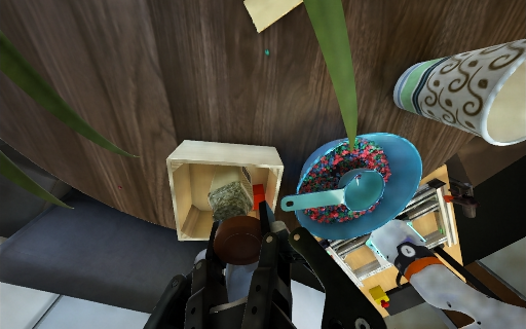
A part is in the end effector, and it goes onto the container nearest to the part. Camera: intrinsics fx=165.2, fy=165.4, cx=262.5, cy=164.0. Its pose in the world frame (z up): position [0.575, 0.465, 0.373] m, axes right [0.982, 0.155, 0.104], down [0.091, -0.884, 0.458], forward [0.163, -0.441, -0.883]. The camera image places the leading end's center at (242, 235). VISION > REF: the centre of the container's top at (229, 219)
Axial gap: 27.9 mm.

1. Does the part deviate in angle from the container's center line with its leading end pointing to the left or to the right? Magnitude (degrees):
Right, 2 degrees

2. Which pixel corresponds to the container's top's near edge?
(230, 204)

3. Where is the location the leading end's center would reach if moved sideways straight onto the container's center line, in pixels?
(227, 243)

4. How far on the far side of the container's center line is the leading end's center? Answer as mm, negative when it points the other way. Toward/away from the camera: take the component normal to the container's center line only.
-9.1

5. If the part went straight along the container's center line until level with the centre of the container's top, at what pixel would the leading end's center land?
(242, 212)

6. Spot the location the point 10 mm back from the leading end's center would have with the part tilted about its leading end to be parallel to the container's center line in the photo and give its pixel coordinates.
(242, 246)

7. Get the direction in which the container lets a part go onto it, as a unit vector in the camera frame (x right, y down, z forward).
[-0.10, -0.46, 0.88]

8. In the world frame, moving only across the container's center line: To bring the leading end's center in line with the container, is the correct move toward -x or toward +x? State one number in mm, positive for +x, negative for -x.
-11.8

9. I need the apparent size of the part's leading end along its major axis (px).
53 px

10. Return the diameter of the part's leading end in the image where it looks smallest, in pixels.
39 px

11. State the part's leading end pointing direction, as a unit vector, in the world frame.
[0.04, -0.05, -1.00]

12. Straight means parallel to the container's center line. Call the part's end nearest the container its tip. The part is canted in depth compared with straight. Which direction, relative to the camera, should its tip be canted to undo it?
Toward the camera

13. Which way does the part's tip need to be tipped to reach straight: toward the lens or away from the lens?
Toward the lens, by 3°.

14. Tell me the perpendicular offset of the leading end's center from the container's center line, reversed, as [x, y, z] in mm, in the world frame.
[-11.8, -9.6, 0.0]

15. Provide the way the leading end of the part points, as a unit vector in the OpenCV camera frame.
[-0.07, -0.41, 0.91]
